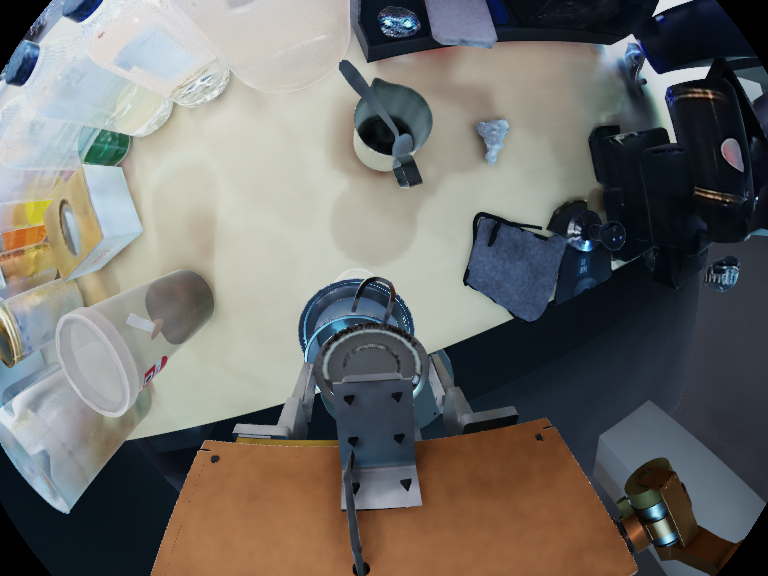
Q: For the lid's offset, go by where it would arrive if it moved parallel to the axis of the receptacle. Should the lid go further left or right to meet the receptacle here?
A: left
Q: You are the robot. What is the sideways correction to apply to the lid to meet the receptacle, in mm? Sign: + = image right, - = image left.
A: -10 mm
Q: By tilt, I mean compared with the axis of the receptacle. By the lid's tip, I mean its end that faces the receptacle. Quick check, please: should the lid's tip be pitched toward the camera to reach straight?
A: No
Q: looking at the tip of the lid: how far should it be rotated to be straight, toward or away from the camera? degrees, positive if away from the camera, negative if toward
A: +6°
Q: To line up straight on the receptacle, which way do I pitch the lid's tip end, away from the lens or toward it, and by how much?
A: Away from the lens, 6°
